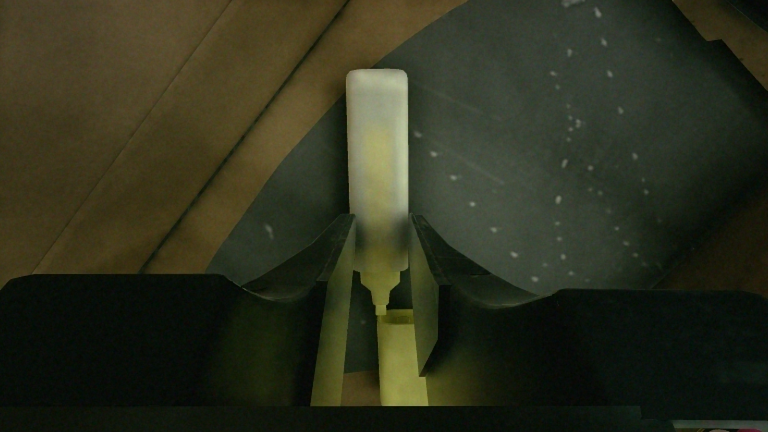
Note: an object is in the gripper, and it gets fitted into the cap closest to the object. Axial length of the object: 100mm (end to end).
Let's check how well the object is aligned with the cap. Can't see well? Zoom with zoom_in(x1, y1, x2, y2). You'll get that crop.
zoom_in(310, 230, 470, 390)
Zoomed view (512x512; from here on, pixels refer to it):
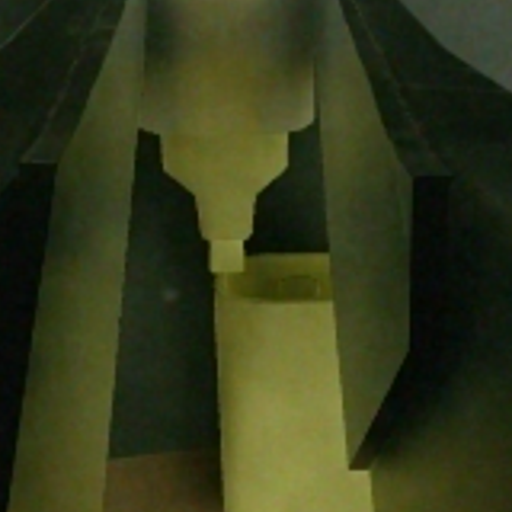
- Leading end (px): (226, 270)
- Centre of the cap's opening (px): (299, 276)
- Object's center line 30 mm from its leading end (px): (223, 62)
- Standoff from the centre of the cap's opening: 2 mm
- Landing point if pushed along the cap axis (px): (227, 285)
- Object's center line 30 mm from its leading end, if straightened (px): (219, 57)
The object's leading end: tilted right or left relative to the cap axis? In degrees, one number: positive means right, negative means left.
-1
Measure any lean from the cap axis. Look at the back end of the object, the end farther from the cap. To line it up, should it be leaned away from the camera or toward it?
Away
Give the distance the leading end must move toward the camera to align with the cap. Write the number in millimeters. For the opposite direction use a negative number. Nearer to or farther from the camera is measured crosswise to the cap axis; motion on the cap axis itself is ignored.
-2
